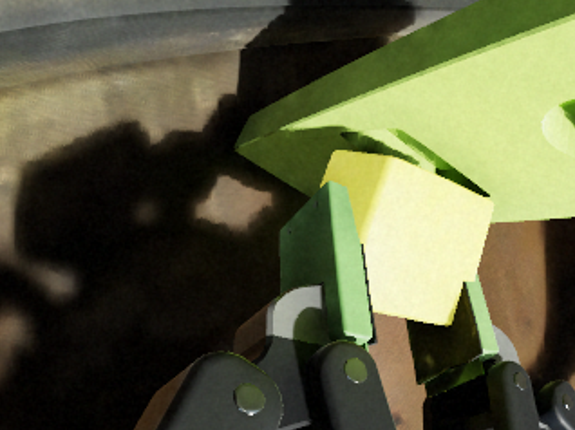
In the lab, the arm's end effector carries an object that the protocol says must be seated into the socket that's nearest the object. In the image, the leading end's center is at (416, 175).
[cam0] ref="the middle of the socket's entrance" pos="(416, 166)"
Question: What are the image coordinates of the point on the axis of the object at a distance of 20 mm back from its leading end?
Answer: (394, 253)

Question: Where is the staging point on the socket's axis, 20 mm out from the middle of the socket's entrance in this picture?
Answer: (392, 235)

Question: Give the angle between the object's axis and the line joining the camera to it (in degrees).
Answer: 78.9

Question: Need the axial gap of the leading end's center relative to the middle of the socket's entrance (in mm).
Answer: 5.2

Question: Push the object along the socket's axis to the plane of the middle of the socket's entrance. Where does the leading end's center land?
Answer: (422, 157)

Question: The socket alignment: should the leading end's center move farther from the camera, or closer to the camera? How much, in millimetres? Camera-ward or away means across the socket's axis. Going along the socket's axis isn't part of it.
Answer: 6.6 mm farther

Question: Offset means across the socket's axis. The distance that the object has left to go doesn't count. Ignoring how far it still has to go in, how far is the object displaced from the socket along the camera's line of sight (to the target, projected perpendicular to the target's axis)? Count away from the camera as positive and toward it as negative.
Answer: -6.6 mm

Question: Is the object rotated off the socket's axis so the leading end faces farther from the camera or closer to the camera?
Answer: Closer

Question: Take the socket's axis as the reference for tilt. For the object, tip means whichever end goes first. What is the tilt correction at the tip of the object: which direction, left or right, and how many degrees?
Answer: Right, 2.6°

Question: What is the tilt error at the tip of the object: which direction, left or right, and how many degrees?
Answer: Left, 2.6°
